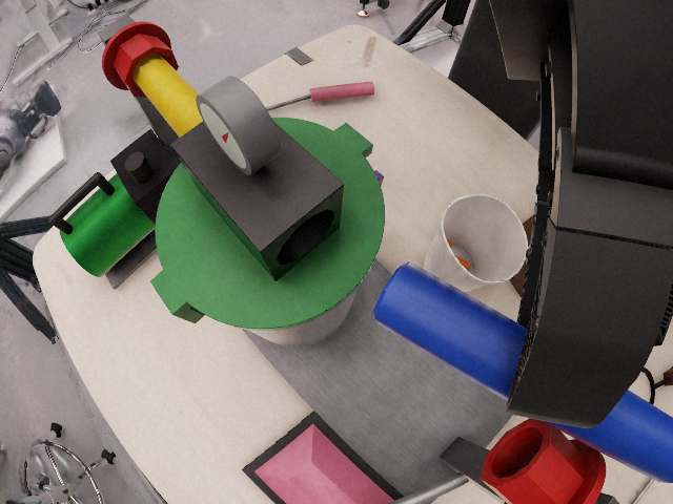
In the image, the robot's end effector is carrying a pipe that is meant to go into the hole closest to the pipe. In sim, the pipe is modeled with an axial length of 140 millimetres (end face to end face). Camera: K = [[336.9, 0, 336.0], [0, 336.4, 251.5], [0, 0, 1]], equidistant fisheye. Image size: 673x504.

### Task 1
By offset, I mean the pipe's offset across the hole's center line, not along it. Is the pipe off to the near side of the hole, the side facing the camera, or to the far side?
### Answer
near
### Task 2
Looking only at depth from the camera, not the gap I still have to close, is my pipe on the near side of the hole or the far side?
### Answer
It's on the near side.
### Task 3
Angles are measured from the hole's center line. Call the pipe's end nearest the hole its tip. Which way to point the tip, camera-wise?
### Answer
Toward the camera.
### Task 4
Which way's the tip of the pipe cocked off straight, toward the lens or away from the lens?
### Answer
Away
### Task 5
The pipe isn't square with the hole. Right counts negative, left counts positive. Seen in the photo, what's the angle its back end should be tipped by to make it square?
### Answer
14°
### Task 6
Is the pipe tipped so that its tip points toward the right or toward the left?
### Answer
Its tip points toward the left.
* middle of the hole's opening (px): (306, 237)
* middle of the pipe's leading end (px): (389, 290)
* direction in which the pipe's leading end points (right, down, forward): [-0.81, -0.47, 0.36]
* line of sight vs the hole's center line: 71°
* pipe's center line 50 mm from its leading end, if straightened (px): (487, 390)
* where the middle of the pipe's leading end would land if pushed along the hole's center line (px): (316, 217)
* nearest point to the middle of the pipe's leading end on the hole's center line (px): (373, 307)
